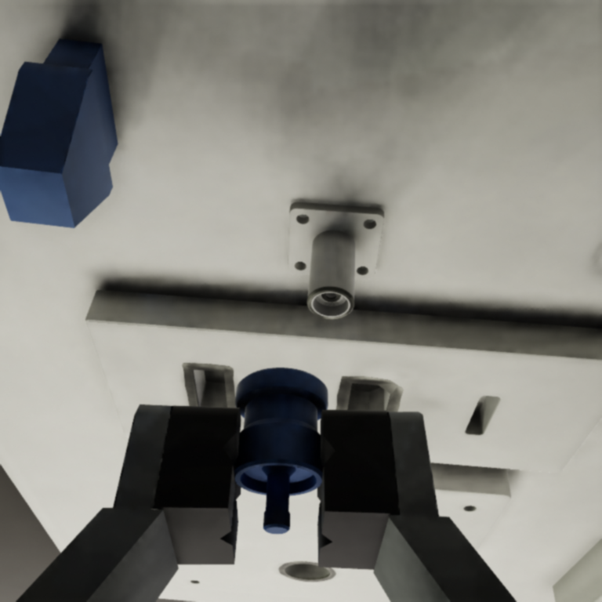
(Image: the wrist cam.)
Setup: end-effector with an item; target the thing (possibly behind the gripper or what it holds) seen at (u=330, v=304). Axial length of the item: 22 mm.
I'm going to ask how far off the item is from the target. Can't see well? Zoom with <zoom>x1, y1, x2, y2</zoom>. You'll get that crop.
<zoom>140, 200, 500, 560</zoom>
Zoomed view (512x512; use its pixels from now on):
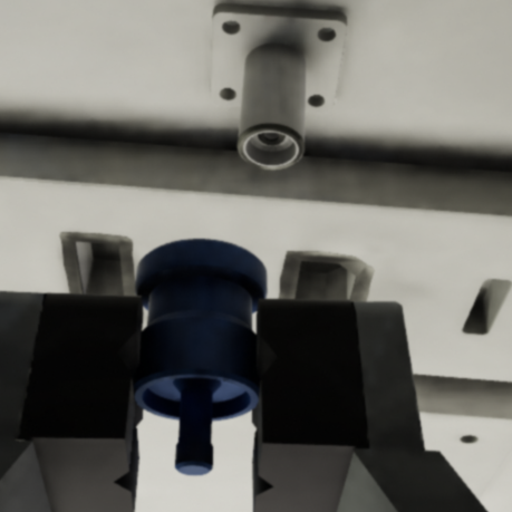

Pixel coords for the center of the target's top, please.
[270, 149]

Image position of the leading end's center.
[201, 270]

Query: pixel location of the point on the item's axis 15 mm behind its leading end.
[196, 398]

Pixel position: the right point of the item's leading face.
[266, 272]

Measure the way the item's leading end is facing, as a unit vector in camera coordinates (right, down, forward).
[0.02, -0.79, 0.61]

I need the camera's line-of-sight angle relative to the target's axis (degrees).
49.0 degrees

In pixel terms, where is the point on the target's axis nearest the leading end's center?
[264, 266]

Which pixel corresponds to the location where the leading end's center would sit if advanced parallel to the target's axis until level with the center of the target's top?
[214, 154]

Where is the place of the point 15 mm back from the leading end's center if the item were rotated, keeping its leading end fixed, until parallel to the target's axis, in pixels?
[188, 393]

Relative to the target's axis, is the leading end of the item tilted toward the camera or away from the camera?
Toward

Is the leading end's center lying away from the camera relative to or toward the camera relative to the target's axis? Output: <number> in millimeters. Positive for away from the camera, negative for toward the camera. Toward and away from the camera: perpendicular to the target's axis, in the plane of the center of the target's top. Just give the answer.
2

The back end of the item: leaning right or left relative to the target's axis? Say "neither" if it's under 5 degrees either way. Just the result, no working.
neither

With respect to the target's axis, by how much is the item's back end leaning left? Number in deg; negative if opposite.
-3.2
